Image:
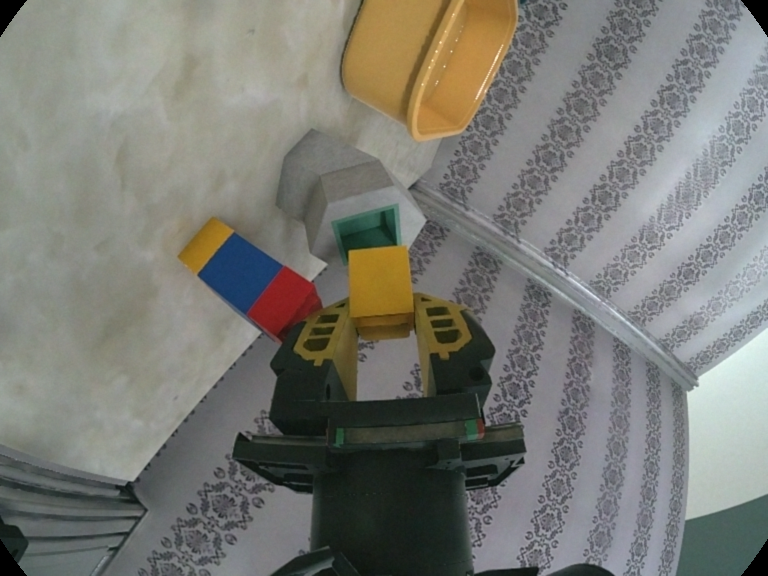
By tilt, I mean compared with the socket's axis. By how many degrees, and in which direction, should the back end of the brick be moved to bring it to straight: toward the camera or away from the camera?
9°, toward the camera

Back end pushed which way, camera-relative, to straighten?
Toward the camera.

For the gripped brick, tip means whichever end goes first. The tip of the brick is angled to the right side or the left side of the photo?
It is angled to the right side.

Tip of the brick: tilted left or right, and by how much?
Right by 15°

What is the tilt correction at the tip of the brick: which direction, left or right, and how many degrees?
Left, 15°

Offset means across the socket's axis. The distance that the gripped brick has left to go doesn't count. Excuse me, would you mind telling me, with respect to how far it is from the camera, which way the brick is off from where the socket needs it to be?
Too near the camera

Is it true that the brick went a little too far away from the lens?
No

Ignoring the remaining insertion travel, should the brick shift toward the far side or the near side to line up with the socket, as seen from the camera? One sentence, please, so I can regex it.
It should shift toward the far side.
